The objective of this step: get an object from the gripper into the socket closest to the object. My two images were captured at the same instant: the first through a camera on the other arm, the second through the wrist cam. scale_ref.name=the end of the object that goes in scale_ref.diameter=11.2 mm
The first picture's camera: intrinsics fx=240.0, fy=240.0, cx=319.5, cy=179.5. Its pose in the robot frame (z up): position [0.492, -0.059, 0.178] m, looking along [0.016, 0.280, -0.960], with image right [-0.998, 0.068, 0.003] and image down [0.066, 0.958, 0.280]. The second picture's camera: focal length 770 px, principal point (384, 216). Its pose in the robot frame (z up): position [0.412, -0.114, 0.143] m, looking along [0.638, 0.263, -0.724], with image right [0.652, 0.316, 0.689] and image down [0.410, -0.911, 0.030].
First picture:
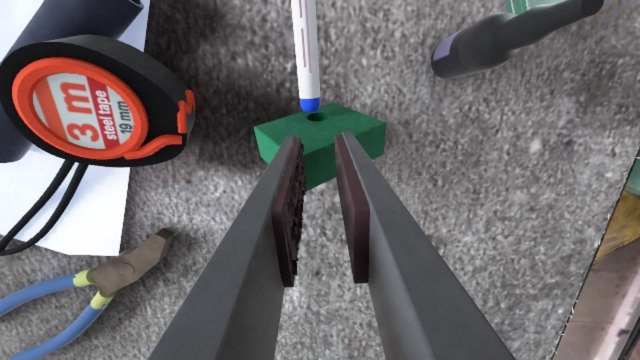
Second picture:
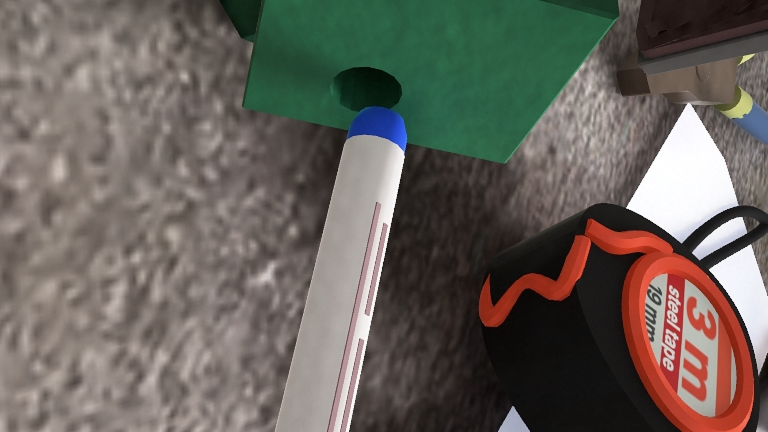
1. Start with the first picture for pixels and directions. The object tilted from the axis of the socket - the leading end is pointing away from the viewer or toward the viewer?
toward
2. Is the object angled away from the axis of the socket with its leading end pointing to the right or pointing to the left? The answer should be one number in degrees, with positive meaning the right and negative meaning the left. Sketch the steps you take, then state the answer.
Leading end at (311, 113)
30 mm back along its center line: (306, 53)
If it were straight, that would be at (305, 54)
The difference has a component of 0.9 px to the right
At about 1.99 px/mm, that's 0.9 / 1.99 = 0.5 mm
Its rear end leans asin(0.5 / 30) = 1° that way, so its leading end points to the left
Answer: -1
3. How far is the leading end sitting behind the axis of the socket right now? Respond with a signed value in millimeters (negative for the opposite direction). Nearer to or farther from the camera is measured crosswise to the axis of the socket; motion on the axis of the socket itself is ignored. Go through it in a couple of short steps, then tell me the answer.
The first picture: leading end at (311, 113), socket at (318, 116)
The second picture: leading end at (383, 111), socket at (366, 90)
Let g be the gap along the axis, d the offset away from the first picture's camera, and s the offset to the right in the first picture
s ≈ -4.0 mm
In the first picture it looks 2.3 mm out along the axis: 0.93 g + 0.37 d + 0.01 s = 2.3
In the second picture it looks 3.5 mm across the axis (right is positive): -0.69 d - 0.72 s = 3.5
Solving: g = 2.9 mm, d = -0.9 mm
Answer: -0.9
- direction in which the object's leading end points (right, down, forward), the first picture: [0.05, 0.89, 0.46]
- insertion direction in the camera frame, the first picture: [0.06, 0.80, 0.59]
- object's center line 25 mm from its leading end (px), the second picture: (356, 230)
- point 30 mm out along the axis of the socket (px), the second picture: (353, 229)
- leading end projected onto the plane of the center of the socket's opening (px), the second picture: (384, 99)
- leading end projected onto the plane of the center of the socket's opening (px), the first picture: (311, 117)
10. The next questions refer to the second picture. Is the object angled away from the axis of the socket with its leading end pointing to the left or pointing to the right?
right
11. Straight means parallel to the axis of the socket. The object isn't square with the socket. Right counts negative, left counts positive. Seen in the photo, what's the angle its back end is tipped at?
7°
